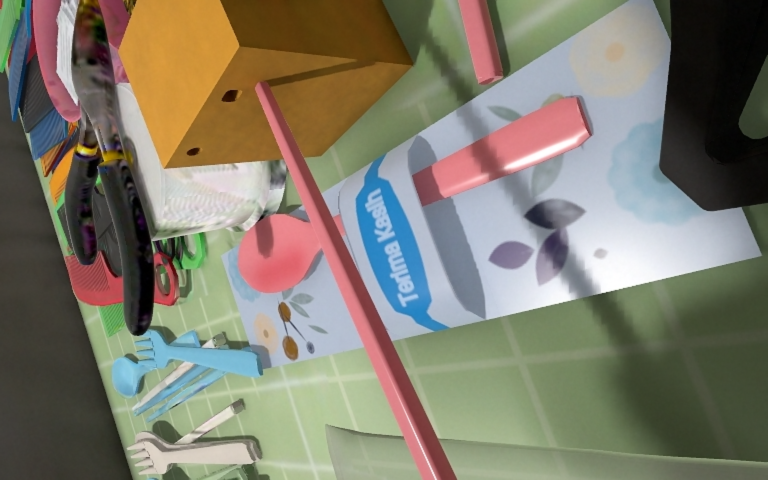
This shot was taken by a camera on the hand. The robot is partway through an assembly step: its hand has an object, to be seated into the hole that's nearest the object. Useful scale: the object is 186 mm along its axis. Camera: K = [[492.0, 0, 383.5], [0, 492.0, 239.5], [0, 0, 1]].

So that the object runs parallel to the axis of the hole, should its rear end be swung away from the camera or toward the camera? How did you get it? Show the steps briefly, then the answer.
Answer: Leading end at (261, 85)
50 mm back along its center line: (337, 253)
If it were straight, that would be at (336, 258)
The difference has a component of 3.7 px toward the camera
At about 0.71 px/mm, that's 3.7 / 0.71 = 5.2 mm
Its rear end leans asin(5.2 / 50) = 6° that way, so its leading end points away from the camera
Final answer: Away
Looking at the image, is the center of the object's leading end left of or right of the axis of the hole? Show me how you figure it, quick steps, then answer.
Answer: Leading end at (261, 85), hole at (231, 96)
Gap along the axis ≈ 0.2 mm
Pushed straight in, it lands at (260, 85)
Its miss has a component of 31.1 px right
Scale that way ≈ 3.88 px/mm
Offset = 31.1 / 3.88 = 8.0 mm
Final answer: Right
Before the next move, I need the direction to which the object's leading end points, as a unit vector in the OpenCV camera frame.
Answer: [-0.42, -0.87, 0.26]
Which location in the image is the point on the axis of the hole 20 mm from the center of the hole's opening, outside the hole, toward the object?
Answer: (260, 163)
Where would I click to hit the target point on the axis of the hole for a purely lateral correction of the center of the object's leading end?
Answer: (232, 96)
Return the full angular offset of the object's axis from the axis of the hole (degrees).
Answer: 6
